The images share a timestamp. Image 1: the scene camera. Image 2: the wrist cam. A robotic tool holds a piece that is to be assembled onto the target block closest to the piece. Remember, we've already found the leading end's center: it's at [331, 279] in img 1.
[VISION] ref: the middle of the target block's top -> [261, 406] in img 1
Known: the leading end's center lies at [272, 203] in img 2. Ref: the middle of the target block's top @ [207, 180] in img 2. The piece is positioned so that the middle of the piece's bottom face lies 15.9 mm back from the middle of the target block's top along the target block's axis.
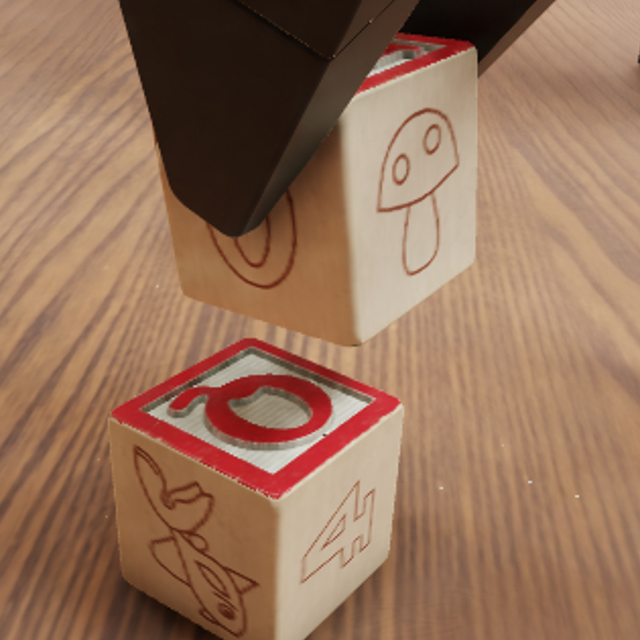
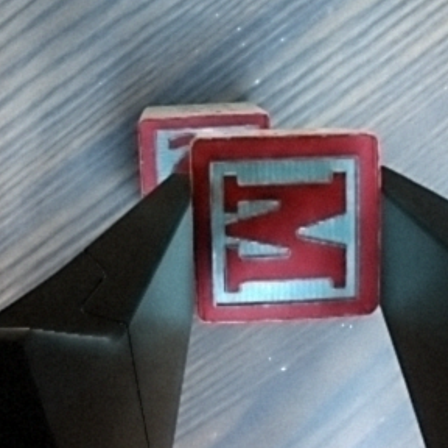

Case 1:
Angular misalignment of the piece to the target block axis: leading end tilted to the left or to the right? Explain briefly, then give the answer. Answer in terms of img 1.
Leading end at [331, 279]
10 mm back along its center line: [326, 210]
If it were straight, that would be at [335, 210]
The difference has a component of 9.1 px to the left
At about 7.54 px/mm, that's 9.1 / 7.54 = 1.2 mm
Its tail end leans asin(1.2 / 10) = 7° that way, so its leading end points to the right
Answer: right
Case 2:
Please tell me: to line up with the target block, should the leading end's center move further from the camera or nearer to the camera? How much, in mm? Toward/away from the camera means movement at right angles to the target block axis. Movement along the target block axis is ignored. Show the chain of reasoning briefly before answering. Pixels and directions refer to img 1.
Leading end at [331, 279], target block at [261, 406]
Gap along the axis ≈ 15.9 mm
Pushed straight on, it lands at [326, 377]
Its miss has a component of 31.3 px further from the camera
Scale that way ≈ 3.7 px/mm
Offset = 31.3 / 3.7 = 8.5 mm
Answer: nearer, 8.5 mm
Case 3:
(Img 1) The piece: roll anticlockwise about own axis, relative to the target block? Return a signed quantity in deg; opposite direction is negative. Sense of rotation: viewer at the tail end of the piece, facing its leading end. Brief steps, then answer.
Across its leading end, its midline runs from [250, 256] to [422, 304]
Matched to the target block, that would run from [249, 257] to [423, 303]
So it's rolled about 1° clockwise
Answer: -1
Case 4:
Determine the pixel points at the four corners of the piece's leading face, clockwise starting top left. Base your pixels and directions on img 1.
[176, 296], [313, 222], [479, 262], [356, 353]
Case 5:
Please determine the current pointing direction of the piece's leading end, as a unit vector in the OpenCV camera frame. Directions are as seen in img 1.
[0.02, 0.83, 0.55]
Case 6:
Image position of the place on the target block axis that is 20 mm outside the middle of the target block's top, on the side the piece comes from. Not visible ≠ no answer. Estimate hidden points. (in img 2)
[213, 200]
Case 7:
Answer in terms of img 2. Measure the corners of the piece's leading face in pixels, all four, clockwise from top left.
[196, 131], [343, 127], [344, 270], [201, 276]
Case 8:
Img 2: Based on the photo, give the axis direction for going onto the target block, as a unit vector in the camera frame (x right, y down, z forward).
[-0.08, -0.12, 0.99]
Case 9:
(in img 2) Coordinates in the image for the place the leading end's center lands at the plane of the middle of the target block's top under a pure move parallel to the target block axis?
[261, 187]
